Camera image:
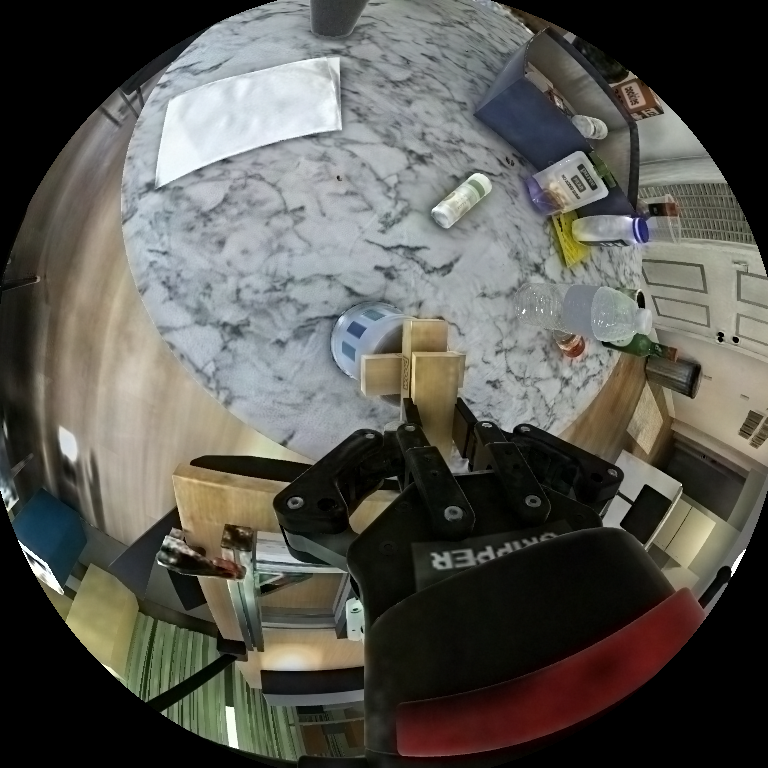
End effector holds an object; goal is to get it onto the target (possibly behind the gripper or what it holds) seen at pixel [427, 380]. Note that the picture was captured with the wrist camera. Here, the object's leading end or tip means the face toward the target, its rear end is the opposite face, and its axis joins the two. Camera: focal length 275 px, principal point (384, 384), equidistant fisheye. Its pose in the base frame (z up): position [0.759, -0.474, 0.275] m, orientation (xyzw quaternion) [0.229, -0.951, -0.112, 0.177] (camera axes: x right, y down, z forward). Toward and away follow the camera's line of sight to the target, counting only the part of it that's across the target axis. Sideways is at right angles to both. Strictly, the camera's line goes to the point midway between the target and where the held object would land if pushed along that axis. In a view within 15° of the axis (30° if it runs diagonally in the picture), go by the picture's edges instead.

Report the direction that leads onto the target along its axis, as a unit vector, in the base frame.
[0.00, 0.00, -1.00]
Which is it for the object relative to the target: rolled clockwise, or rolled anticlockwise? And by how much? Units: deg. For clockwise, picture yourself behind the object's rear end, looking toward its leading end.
0 degrees
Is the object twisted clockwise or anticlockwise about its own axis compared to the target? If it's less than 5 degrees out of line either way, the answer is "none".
none
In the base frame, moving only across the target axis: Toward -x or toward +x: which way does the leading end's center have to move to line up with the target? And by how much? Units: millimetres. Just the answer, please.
+x, 8.3 mm
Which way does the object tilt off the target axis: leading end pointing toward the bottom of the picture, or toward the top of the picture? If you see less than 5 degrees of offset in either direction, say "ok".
Up
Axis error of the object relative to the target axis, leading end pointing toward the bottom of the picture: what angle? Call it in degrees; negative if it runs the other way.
-8
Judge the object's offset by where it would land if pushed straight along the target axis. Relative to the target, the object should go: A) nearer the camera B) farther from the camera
A
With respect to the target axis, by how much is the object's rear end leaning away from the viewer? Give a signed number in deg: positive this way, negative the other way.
-12
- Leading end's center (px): (430, 410)
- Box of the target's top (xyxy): [406, 320, 449, 435]
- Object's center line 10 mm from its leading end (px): (433, 416)
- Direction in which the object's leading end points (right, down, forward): [-0.03, -0.29, 0.96]
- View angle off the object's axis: 25 degrees
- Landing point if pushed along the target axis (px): (425, 406)
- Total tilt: 15 degrees
